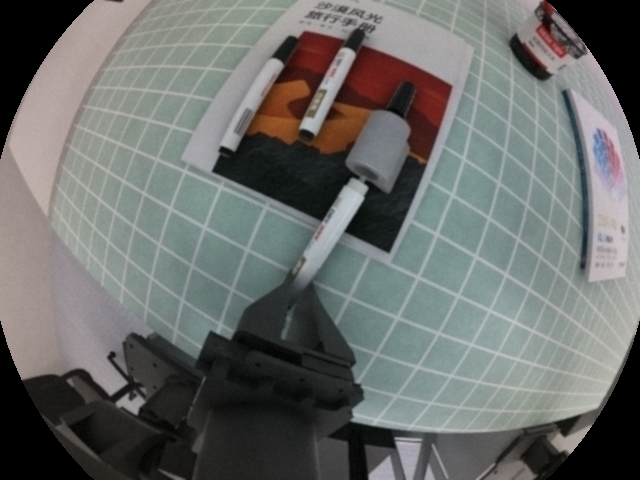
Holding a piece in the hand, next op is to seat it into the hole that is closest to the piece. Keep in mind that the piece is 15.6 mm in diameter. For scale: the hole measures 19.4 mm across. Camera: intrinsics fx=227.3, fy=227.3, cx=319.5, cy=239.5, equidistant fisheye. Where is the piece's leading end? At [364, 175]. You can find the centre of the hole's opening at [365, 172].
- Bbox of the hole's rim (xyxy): [353, 165, 378, 180]
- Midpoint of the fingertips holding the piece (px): [298, 280]
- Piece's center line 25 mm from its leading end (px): [345, 206]
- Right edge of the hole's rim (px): [378, 179]
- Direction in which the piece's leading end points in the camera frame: [0.51, -0.83, -0.21]
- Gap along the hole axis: 2.0 mm
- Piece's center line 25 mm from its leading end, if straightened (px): [348, 207]
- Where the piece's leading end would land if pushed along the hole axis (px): [365, 173]
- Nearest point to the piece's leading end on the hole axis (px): [364, 175]
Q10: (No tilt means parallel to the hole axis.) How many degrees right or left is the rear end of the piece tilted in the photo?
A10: 5° left.
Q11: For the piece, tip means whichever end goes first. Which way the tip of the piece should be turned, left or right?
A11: It should be turned to the left.
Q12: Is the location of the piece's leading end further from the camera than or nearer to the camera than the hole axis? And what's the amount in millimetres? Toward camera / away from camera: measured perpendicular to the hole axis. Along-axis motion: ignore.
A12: Can't tell exactly from this view: somewhere between 6.0 mm nearer and 5.0 mm further. I'd look again from closer, or from another side.
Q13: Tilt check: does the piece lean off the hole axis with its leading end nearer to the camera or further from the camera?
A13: Nearer
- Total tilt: 10°
